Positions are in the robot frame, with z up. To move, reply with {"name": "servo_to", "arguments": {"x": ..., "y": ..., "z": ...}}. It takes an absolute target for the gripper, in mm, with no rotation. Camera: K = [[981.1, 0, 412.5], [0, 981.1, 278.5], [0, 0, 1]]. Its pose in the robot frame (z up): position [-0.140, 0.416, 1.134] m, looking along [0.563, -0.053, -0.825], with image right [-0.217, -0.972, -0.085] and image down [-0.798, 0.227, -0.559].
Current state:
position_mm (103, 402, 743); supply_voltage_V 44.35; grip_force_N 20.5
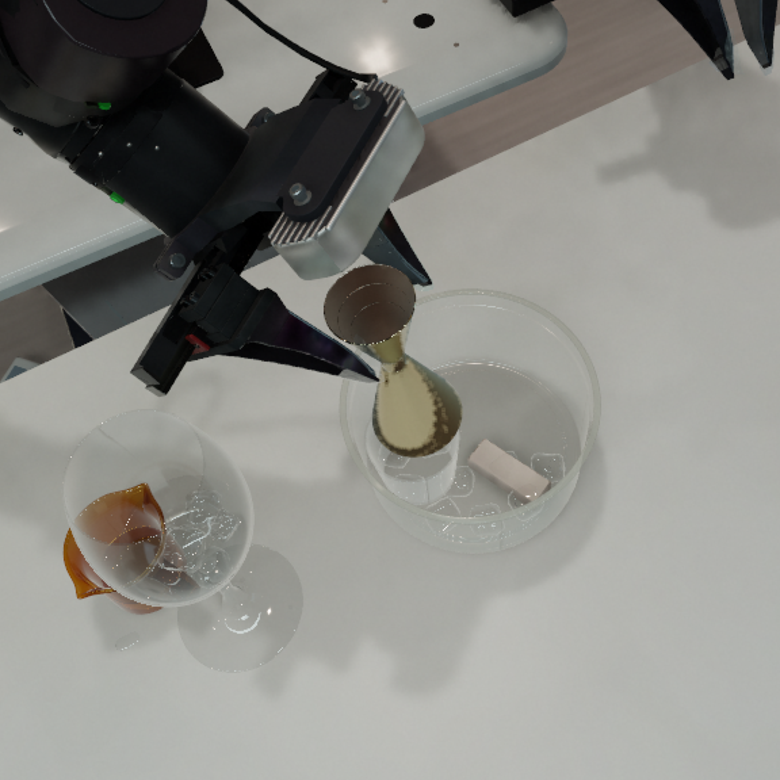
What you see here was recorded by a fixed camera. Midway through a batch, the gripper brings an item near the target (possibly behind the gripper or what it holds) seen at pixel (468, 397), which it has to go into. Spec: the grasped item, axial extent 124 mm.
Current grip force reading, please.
20.5 N

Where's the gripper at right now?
(103, 402, 743)

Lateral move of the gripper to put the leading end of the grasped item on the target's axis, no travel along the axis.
{"name": "servo_to", "arguments": {"x": 111, "y": 370, "z": 743}}
